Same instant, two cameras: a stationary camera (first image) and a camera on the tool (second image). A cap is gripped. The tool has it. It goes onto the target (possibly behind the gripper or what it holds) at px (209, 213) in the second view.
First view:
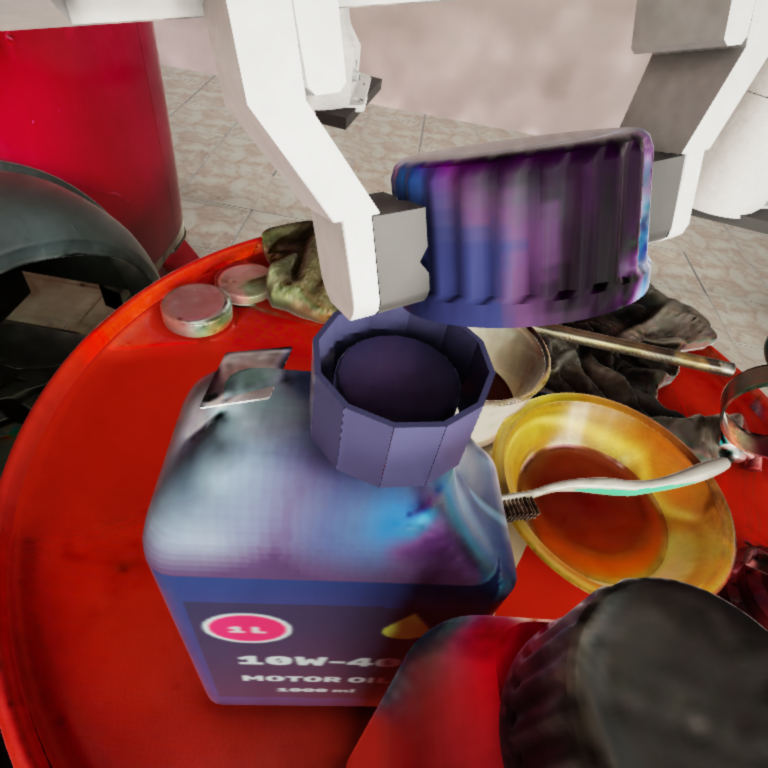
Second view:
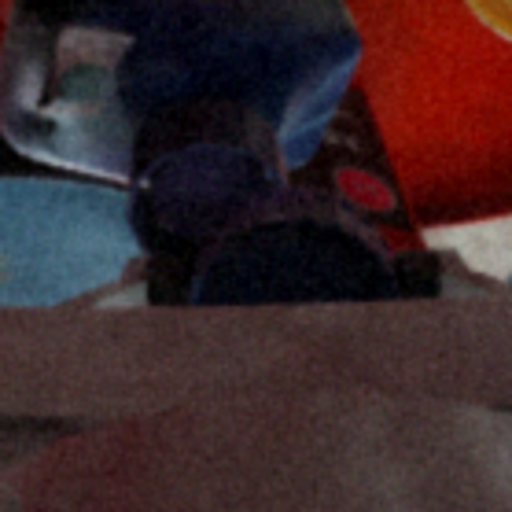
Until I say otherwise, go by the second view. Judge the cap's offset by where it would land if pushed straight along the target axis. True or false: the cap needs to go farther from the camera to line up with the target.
False
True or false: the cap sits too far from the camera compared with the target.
True
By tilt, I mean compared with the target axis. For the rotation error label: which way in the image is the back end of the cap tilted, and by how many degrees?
Left, 4.3°
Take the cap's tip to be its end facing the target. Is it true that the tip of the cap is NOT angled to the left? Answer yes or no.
yes
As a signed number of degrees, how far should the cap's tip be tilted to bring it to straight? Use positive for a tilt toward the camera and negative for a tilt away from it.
+25.3°
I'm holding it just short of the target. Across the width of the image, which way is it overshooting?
To the right.
